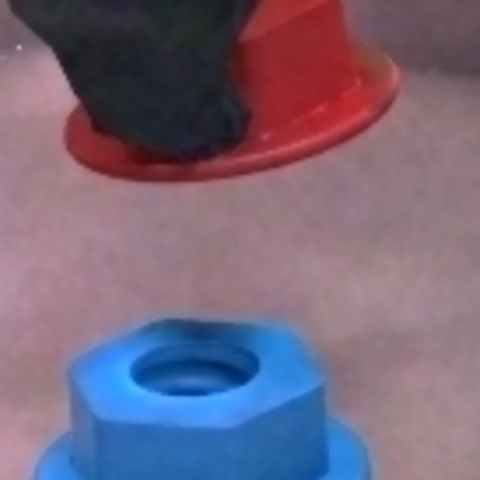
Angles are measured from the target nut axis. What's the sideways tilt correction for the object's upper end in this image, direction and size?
Right, 7°

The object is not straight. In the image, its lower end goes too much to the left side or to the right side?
right

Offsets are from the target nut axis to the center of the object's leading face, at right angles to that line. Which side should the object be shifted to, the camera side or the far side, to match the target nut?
The camera side, 12 mm.

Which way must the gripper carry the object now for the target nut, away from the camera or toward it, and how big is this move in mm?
Toward the camera, 12 mm.

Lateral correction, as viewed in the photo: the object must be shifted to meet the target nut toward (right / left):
Left
